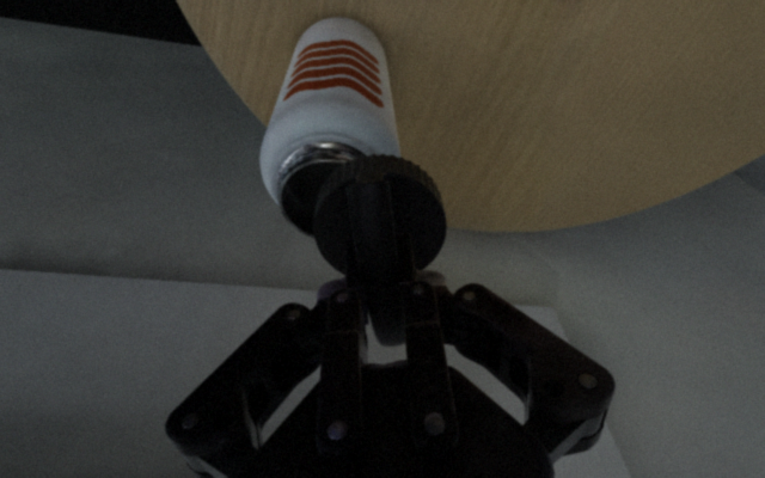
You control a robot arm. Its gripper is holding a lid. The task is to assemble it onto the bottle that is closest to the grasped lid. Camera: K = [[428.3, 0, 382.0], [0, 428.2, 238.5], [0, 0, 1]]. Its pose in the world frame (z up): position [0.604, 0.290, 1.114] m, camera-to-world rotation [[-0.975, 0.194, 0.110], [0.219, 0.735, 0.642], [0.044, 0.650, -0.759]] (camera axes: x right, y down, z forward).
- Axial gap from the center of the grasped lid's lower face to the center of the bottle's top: 15.0 mm
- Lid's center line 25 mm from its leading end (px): [380, 237]
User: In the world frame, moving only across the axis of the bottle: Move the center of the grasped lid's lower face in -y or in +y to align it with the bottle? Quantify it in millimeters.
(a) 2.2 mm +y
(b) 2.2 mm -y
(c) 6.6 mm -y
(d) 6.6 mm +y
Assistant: b
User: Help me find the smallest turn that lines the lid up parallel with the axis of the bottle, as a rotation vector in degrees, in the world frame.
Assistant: [-6, 0, 0]
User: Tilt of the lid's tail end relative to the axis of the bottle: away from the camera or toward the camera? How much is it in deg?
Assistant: 5.7 degrees toward
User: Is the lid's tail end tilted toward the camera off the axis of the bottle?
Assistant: Yes
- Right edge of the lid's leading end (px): [442, 213]
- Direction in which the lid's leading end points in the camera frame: [-0.03, -0.57, 0.82]
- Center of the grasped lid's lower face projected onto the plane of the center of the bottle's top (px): [378, 196]
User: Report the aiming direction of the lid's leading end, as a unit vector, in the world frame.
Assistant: [0.01, 0.10, -0.99]
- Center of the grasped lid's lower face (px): [379, 211]
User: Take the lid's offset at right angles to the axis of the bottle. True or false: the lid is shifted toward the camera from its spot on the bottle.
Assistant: True
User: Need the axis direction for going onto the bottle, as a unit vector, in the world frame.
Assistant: [0.00, 0.00, -1.00]
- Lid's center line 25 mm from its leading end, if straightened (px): [381, 241]
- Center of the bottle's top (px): [328, 203]
